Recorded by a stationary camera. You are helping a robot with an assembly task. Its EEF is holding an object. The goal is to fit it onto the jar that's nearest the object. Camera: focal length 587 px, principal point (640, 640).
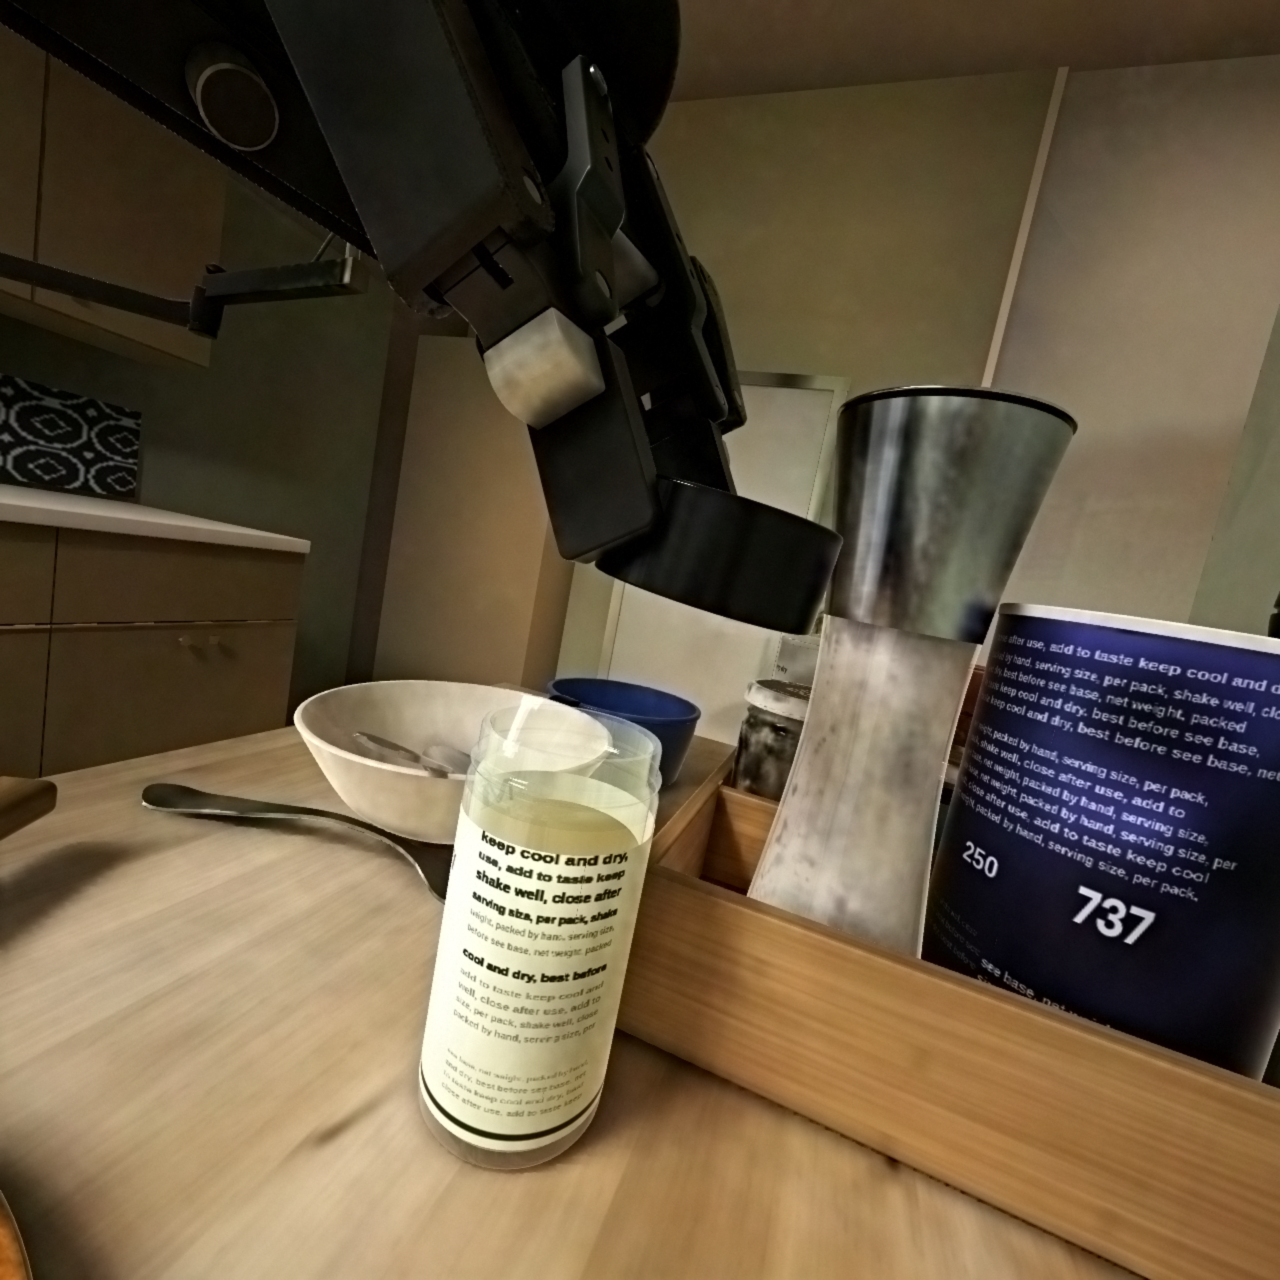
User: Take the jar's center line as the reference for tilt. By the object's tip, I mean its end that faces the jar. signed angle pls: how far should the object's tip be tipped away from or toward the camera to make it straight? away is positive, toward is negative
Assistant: -4°
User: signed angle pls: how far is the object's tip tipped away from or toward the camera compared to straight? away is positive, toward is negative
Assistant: +4°
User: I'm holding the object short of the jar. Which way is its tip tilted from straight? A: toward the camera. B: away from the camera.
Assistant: B
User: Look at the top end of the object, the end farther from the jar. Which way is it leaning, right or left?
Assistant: Right
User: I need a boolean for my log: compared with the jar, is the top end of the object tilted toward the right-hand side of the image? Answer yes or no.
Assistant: yes
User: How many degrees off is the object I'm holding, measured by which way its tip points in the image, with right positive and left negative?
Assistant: -7°
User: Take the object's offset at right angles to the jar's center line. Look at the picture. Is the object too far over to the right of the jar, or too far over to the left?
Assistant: right
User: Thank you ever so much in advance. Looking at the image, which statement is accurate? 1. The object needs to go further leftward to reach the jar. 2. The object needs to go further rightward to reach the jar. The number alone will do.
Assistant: 1
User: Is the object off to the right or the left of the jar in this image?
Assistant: The right
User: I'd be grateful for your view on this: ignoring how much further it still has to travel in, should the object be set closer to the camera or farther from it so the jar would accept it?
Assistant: farther
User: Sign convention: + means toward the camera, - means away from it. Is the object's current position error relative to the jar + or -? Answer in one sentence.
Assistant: The error is +.
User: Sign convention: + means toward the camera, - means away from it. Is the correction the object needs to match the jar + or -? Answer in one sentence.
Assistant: The correction is -.
